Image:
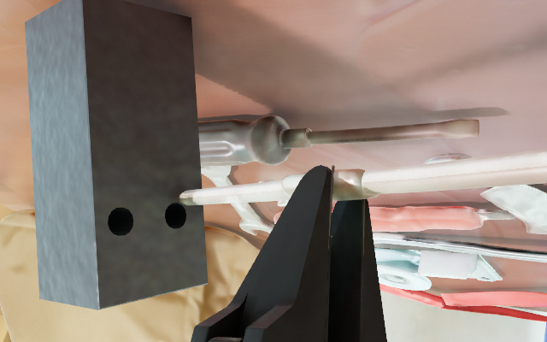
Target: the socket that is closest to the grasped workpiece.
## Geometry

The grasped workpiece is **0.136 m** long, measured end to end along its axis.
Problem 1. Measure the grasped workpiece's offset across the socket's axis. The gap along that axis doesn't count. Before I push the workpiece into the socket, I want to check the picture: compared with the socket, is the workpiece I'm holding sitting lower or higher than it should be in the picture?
higher

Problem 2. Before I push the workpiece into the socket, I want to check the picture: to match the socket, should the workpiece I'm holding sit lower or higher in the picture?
lower

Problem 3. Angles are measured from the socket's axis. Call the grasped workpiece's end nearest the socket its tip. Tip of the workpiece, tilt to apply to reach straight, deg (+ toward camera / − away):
12.9°

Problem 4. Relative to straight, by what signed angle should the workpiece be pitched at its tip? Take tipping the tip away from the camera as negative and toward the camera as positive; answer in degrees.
+12.9°

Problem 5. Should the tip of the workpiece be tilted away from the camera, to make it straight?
No

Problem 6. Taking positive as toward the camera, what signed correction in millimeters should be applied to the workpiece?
+1.9 mm

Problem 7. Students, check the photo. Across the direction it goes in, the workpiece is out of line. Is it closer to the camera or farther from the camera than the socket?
Farther

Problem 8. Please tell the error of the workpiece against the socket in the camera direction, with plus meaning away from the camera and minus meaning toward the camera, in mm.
+1.9 mm
